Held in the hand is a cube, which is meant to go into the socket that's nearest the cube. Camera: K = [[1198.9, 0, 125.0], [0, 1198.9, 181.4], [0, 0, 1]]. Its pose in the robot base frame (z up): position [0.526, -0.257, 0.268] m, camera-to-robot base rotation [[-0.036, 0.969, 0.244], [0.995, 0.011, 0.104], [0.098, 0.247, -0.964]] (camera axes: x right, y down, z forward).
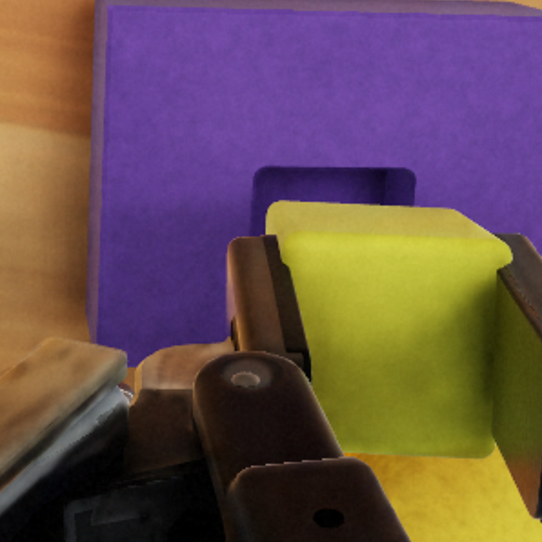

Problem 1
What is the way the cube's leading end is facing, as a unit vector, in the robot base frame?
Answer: [0.11, 0.13, -0.98]
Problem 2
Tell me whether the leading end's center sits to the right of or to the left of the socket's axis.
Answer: left
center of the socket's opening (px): [329, 247]
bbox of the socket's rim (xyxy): [243, 166, 417, 324]
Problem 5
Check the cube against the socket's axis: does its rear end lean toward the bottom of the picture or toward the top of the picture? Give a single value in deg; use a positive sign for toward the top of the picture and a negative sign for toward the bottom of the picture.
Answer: +6.5
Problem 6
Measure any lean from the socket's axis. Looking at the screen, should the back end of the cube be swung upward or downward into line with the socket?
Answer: downward
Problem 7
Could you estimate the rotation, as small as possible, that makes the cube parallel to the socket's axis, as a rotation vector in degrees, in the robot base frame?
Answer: [-8, 6, 0]
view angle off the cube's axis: 16.0°
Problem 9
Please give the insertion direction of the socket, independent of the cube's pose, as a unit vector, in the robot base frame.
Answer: [0.00, 0.00, -1.00]
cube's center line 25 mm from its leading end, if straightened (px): [410, 361]
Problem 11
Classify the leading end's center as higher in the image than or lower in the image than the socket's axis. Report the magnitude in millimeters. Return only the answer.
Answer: higher, 4.4 mm
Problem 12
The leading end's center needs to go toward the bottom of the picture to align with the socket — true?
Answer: yes
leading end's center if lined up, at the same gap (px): [396, 322]
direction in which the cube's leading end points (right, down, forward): [0.03, -0.14, 0.99]
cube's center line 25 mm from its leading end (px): [387, 341]
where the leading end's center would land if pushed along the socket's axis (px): [296, 225]
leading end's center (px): [356, 297]
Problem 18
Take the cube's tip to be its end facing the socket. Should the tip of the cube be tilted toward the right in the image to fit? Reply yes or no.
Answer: no
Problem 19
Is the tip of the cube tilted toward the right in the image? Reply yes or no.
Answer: yes
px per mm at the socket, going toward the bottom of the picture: 5.2
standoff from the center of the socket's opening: 38.8 mm
